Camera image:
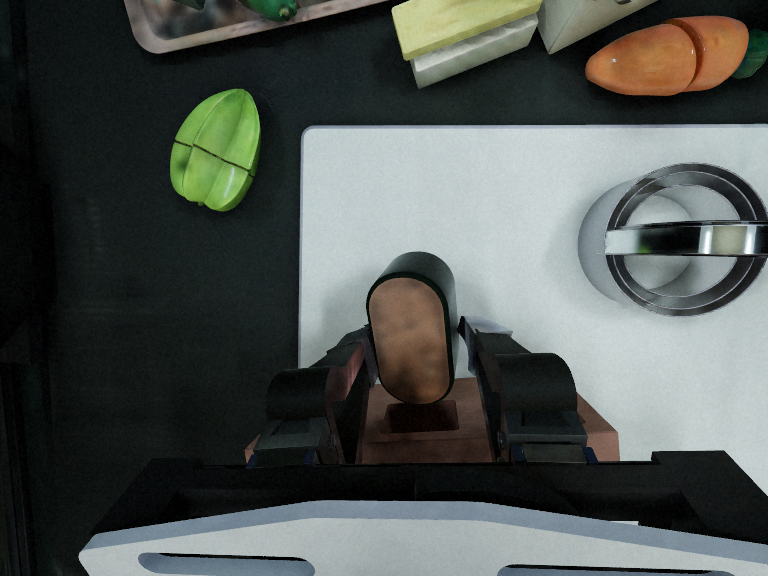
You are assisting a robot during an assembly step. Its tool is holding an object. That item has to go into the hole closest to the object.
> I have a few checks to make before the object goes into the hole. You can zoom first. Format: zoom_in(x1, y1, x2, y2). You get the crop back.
zoom_in(360, 230, 630, 500)
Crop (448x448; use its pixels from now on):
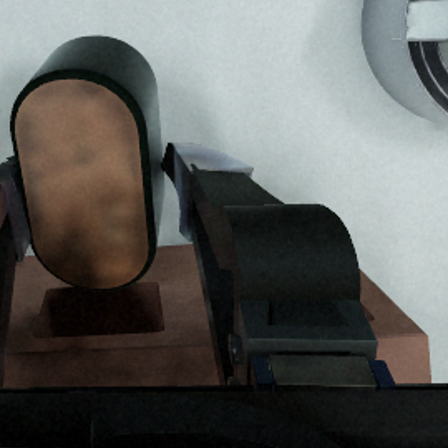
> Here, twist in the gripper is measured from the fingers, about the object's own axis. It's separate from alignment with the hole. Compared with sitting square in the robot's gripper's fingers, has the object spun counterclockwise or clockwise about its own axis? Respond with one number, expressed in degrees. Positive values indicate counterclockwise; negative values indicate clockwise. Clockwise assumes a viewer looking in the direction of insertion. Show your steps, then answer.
Across its leading end, its midline runs from (81, 257) to (130, 259)
Square in the fingers, that would run from (81, 259) to (130, 257)
So it's rolled about 10° clockwise
Final answer: -10
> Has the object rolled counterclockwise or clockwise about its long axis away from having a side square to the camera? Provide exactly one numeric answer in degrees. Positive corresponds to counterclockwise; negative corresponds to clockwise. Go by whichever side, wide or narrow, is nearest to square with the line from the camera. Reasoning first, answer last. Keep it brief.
Across its leading end, its midline runs from (81, 257) to (130, 259)
Square to the camera, that would run from (81, 260) to (130, 255)
So it's rolled about 14° clockwise
Final answer: -14
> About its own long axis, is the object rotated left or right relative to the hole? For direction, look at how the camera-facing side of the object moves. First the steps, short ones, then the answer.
Across its leading end, its midline runs from (81, 257) to (130, 259)
Matched to the hole, that would run from (81, 259) to (130, 257)
So it's rolled about 10° left
Final answer: Left
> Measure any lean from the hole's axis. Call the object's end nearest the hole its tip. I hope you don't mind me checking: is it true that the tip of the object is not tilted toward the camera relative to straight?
Yes
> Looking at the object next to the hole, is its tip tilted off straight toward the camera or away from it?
Its tip is tilted off away from the camera.
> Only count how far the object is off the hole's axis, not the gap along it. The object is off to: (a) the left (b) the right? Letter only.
b
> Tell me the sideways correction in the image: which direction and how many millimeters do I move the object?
Left, 3.7 mm
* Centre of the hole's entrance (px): (99, 307)
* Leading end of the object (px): (105, 258)
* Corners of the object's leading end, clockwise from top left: (91, 227), (136, 229), (122, 295), (70, 291)
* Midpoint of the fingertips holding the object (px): (98, 162)
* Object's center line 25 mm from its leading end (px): (97, 189)
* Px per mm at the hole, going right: 3.1
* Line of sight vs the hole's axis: 65°
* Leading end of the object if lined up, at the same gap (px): (93, 259)
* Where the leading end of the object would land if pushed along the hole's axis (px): (111, 307)
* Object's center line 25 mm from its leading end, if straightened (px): (96, 181)
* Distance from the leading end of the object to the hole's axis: 3.7 mm
